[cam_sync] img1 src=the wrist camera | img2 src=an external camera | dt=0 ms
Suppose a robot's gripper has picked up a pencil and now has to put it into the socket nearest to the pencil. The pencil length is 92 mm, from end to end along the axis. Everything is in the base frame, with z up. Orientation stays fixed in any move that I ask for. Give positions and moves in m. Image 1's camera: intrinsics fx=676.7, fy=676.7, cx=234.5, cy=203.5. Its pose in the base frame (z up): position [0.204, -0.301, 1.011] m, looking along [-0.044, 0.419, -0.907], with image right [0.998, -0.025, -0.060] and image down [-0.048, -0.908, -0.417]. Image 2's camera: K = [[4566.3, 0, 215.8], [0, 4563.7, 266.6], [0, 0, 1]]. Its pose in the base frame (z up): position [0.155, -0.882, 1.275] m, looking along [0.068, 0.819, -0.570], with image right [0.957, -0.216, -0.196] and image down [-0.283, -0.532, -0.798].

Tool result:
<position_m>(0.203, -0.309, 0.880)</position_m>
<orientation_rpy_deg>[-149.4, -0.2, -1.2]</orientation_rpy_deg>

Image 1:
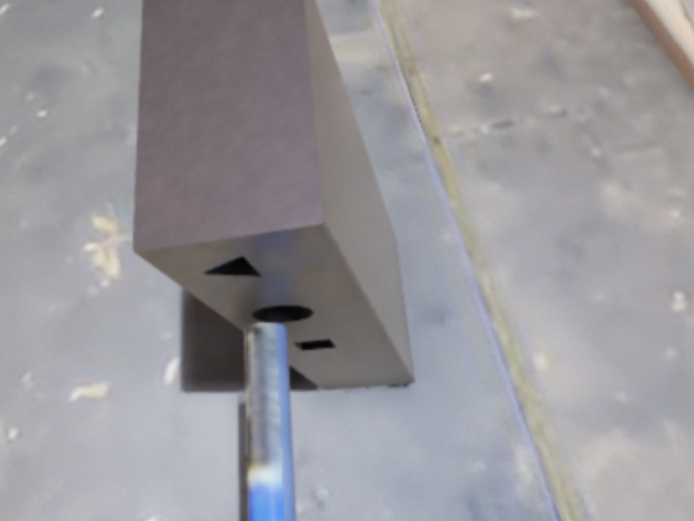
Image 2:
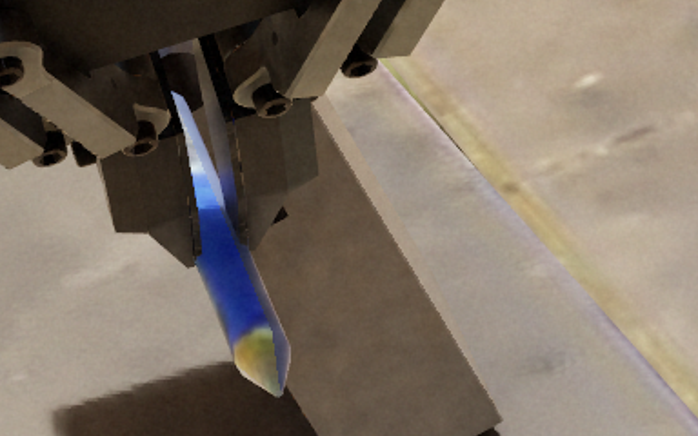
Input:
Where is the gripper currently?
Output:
(0.203, -0.309, 0.880)
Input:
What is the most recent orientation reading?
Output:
[-149.4, -0.2, -1.2]
